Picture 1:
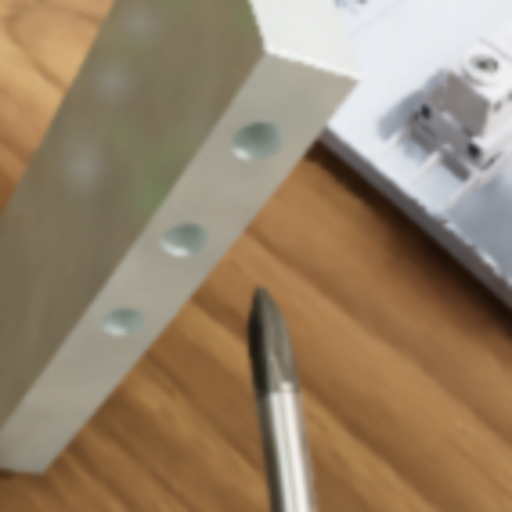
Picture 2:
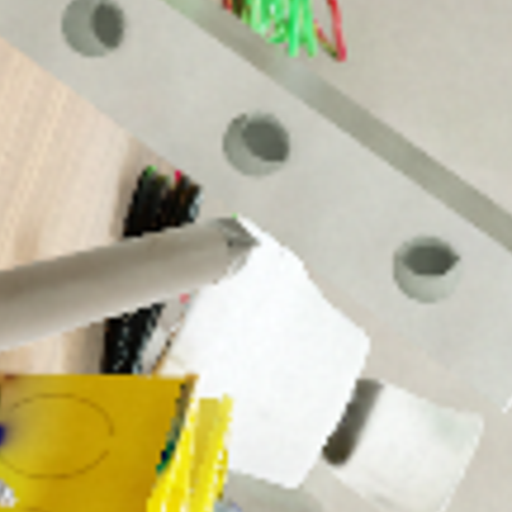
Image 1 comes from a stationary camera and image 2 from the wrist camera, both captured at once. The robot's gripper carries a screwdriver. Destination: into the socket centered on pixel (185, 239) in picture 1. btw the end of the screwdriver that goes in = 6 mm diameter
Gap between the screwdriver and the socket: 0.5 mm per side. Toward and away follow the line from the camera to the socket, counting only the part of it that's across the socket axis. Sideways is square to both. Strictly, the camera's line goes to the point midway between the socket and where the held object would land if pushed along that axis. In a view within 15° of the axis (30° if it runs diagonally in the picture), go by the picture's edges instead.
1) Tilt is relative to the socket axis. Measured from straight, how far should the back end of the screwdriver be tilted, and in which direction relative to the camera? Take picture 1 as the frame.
13°, toward the camera

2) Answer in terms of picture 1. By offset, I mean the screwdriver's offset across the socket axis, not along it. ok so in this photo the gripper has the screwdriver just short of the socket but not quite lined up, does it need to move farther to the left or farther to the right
farther to the left

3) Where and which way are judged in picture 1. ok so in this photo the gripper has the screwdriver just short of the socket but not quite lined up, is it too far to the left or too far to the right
too far to the right
